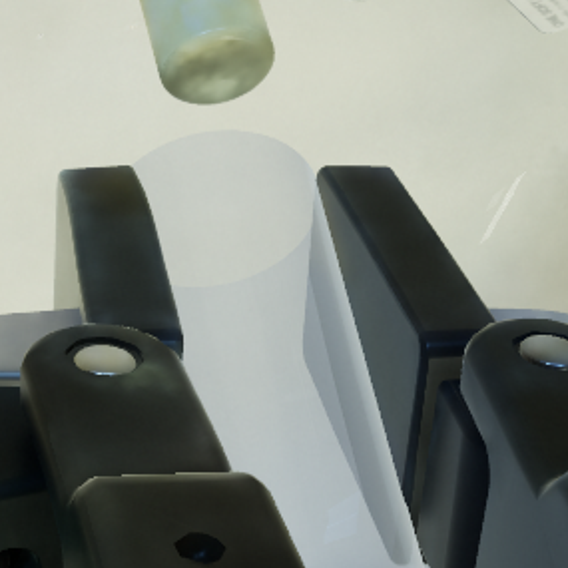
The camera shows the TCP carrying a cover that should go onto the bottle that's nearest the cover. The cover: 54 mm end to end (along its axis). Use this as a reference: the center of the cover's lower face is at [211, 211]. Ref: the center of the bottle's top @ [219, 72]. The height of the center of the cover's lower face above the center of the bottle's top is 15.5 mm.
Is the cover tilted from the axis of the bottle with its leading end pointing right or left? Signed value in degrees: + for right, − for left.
1
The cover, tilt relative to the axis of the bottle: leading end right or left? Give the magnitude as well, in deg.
1 degree right
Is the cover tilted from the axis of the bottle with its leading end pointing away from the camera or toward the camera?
Away
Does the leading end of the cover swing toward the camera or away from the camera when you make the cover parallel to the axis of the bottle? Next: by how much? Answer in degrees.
11 degrees toward
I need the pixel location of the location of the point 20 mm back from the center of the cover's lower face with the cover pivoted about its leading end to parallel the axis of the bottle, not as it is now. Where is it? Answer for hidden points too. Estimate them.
[256, 384]
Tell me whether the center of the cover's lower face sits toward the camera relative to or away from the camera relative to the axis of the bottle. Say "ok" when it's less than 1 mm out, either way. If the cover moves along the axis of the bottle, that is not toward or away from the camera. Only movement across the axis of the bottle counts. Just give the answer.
Away
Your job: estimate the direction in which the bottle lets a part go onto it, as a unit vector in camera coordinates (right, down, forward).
[-0.12, -0.80, 0.59]
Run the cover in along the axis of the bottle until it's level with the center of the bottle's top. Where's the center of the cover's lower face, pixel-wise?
[180, 92]
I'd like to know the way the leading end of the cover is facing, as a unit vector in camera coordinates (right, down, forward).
[-0.05, -0.68, 0.73]
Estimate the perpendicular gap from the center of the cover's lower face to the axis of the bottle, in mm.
4.6
